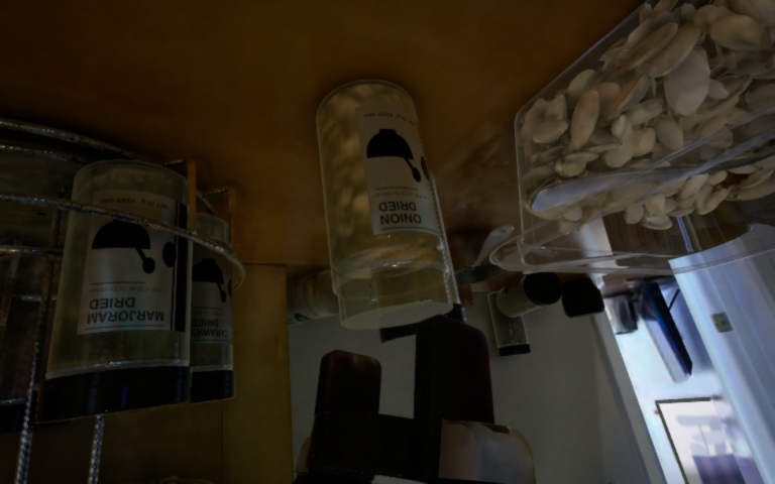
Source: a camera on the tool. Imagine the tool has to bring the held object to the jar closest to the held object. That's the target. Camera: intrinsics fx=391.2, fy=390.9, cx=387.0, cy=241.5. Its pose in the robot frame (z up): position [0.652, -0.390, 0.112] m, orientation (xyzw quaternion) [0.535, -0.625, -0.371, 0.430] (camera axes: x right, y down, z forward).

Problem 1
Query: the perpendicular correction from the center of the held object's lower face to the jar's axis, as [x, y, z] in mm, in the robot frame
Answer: [-13.6, -6.3, 0.0]
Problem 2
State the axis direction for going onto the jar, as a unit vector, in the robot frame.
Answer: [0.00, 0.00, -1.00]
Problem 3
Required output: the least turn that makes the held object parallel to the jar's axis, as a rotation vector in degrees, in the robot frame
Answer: [15, -14, 0]
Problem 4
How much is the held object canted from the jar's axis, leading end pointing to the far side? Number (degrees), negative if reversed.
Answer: 13
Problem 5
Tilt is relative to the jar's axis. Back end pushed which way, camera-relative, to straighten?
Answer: Away from the camera.
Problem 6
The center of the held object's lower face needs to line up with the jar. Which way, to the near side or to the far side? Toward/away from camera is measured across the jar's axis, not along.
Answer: far side
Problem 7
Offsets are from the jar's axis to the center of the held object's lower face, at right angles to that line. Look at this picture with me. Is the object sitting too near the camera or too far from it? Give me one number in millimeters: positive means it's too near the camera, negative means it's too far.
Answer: +13 mm
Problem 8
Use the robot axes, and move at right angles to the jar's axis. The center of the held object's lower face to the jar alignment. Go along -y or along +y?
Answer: -y
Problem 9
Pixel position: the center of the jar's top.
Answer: (397, 317)
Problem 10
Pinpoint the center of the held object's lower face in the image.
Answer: (391, 429)
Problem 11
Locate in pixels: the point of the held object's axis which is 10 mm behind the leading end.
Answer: (386, 469)
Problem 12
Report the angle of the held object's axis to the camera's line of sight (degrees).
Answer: 82
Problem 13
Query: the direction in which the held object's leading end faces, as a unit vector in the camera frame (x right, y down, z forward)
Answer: [0.14, -0.82, 0.55]
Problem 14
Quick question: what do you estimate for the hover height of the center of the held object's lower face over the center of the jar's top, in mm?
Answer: 33
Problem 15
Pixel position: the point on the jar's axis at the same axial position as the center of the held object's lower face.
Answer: (413, 422)
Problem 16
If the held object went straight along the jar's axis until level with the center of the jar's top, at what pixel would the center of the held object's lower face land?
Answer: (376, 313)
